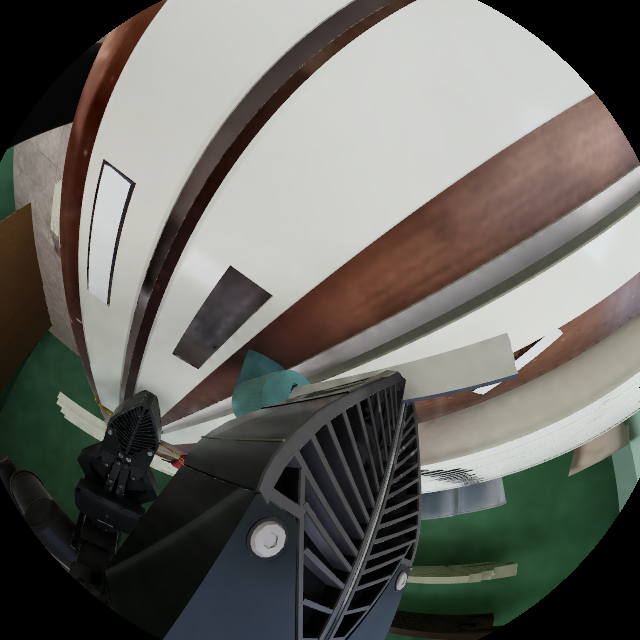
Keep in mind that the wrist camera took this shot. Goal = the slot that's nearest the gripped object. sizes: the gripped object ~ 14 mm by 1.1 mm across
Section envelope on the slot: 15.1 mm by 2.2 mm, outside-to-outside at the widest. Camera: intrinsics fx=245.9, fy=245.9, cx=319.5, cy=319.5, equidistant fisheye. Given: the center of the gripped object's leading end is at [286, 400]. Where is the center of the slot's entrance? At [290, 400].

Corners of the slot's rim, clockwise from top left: [293, 382], [297, 384], [287, 418], [282, 416]
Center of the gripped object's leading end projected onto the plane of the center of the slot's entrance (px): [279, 401]
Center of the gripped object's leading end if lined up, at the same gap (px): [297, 399]
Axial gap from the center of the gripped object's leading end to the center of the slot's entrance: 5.1 mm
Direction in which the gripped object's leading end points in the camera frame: [-0.72, 0.31, 0.63]
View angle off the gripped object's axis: 38.5°
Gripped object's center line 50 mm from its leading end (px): [413, 379]
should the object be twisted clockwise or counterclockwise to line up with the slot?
counterclockwise
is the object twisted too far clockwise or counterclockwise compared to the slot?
clockwise
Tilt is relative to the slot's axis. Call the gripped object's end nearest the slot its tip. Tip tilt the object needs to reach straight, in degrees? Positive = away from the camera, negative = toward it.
+7.7°
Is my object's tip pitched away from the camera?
No.
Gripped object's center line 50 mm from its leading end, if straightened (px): [400, 383]
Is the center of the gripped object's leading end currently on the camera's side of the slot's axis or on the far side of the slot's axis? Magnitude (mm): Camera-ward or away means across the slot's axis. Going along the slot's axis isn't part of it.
Camera's side, 5.0 mm
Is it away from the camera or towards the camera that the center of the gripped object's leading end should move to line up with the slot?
Away
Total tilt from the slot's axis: 7.7°
